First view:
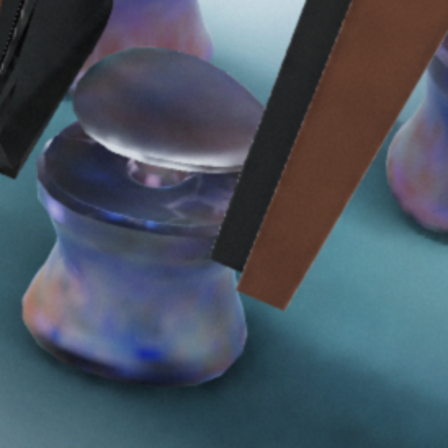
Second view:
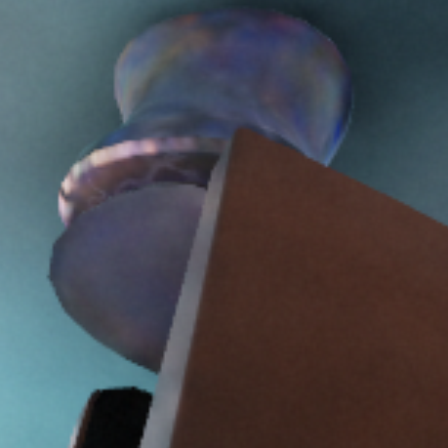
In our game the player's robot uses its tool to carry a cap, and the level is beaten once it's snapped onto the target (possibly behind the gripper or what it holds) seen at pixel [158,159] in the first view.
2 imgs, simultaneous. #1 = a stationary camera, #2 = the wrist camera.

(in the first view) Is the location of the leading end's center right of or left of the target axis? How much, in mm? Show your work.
Leading end at [171, 114], target at [158, 159]
Gap along the axis ≈ 5.4 mm
Pushed straight on, it lands at [165, 159]
Its miss has a component of 7.1 px right
Scale that way ≈ 10.24 px/mm
Offset = 7.1 / 10.24 = 0.7 mm
=> Right, 0.7 mm
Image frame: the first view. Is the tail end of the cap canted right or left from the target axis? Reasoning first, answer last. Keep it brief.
Leading end at [171, 114]
10 mm back along its center line: [202, 26]
If it were straight, that would be at [185, 25]
The difference has a component of 17.1 px right
At about 11.04 px/mm, that's 17.1 / 11.04 = 1.5 mm
Its tail end leans asin(1.5 / 10) = 9° that way, so its leading end points left
=> Right
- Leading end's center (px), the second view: [176, 284]
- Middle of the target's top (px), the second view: [192, 243]
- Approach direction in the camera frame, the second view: [0.25, -0.77, 0.59]
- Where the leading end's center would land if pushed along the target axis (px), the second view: [191, 237]
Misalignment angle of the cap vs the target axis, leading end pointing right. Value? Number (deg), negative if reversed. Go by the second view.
+3
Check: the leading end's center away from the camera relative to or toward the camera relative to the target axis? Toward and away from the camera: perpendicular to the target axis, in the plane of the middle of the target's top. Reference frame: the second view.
Toward
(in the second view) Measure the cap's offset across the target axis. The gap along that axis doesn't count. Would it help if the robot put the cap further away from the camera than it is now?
Yes
